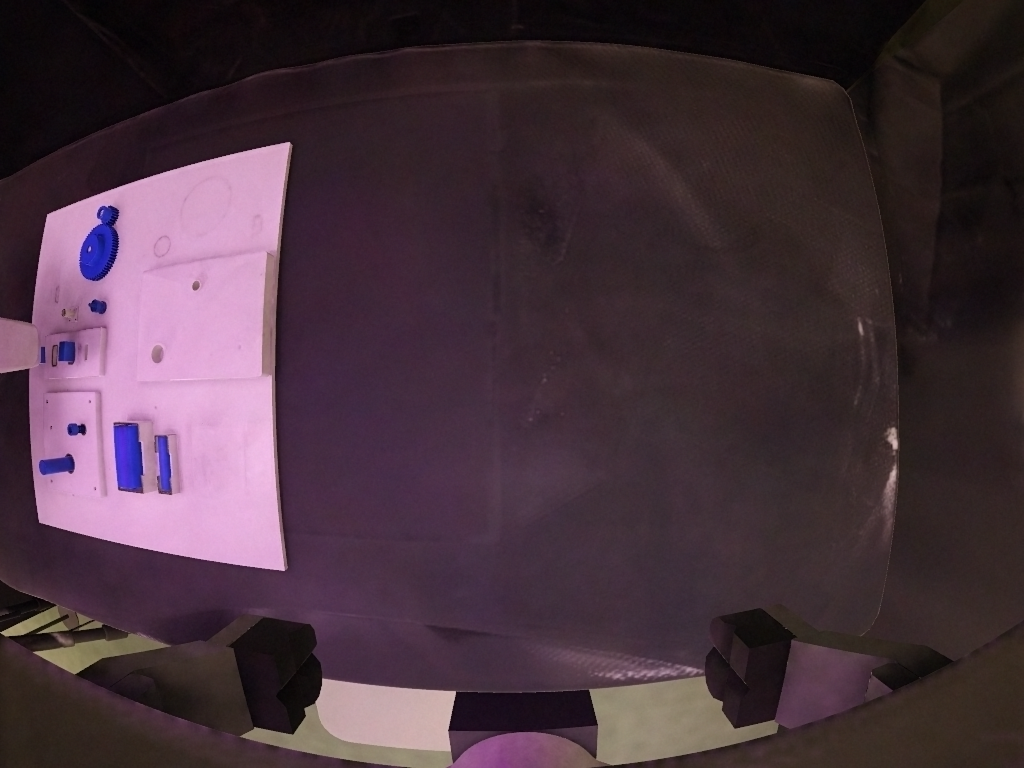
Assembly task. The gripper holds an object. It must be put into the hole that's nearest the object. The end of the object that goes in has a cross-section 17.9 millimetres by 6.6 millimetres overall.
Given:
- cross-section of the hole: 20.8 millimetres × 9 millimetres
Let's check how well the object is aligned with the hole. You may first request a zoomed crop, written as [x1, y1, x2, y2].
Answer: [10, 310, 110, 410]
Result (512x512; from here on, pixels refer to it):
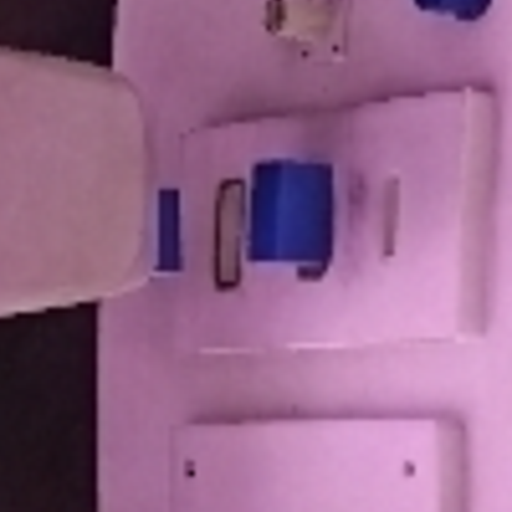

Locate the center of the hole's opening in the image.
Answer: (228, 234)

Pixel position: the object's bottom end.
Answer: (174, 231)

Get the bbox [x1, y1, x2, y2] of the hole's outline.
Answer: [217, 185, 240, 282]

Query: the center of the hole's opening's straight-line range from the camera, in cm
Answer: 62.3 cm

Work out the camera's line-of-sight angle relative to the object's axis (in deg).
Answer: 57°

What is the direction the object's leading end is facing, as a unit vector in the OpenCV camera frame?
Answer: [0.02, -0.07, 1.00]

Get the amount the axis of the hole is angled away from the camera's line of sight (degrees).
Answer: 55°

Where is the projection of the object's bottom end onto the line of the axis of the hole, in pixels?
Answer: (174, 228)

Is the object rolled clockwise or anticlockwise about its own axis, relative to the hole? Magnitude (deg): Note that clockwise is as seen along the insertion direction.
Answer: Unclear from this view: probably between 14° clockwise and 15° anticlockwise. I'd look again from closer, or from another side.

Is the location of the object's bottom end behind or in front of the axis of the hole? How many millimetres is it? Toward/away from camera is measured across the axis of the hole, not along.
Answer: Unclear from this view: somewhere between 8.0 mm in front and 2.0 mm behind. A closer look or another angle would help.

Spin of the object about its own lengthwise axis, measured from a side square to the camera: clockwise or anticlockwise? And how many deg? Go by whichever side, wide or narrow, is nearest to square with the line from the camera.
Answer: Can't tell exactly from this view: somewhere between 5° clockwise and 24° anticlockwise. A closer look or another angle would help.

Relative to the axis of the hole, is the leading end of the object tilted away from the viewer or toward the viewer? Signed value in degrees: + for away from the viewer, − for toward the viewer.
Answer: 0
